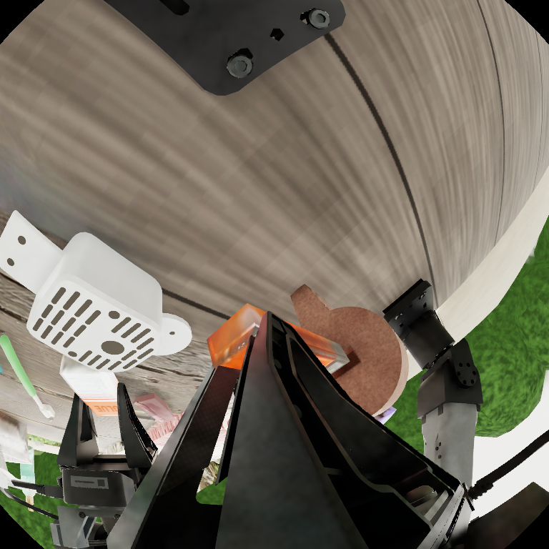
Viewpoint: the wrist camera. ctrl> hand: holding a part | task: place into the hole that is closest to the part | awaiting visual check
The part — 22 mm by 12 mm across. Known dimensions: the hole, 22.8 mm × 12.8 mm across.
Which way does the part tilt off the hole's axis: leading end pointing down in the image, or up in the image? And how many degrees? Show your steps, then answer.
Leading end at (329, 363)
50 mm back along its center line: (278, 350)
If it were straight, that would be at (278, 347)
The difference has a component of 2.9 px down in the image
At about 2.42 px/mm, that's 2.9 / 2.42 = 1.2 mm
Its rear end leans asin(1.2 / 50) = 1° that way, so its leading end points up in the image
=> 1° up
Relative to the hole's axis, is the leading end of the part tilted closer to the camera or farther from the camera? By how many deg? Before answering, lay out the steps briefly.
Leading end at (329, 363)
50 mm back along its center line: (278, 350)
If it were straight, that would be at (278, 347)
The difference has a component of 0.3 px closer to the camera
At about 1.93 px/mm, that's 0.3 / 1.93 = 0.2 mm
Its rear end leans asin(0.2 / 50) = 0° that way
=> 0°
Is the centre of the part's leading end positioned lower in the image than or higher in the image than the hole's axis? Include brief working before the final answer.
Leading end at (329, 363), hole at (340, 364)
Gap along the axis ≈ 12.5 mm
Pushed straight in, it lands at (337, 365)
Its miss has a component of 2.7 px down in the image
Scale that way ≈ 1.62 px/mm
Offset = 2.7 / 1.62 = 1.7 mm
=> lower
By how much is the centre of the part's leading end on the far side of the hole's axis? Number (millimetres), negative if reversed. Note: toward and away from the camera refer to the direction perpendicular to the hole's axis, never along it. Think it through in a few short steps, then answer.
Leading end at (329, 363), hole at (340, 364)
Gap along the axis ≈ 12.5 mm
Pushed straight in, it lands at (337, 365)
Its miss has a component of 2.1 px farther from the camera
Scale that way ≈ 1.47 px/mm
Offset = 2.1 / 1.47 = 1.4 mm
=> +1.4
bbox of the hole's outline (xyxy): [321, 345, 360, 382]
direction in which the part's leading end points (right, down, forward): [0.60, 0.40, 0.70]
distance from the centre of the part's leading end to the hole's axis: 2.2 mm
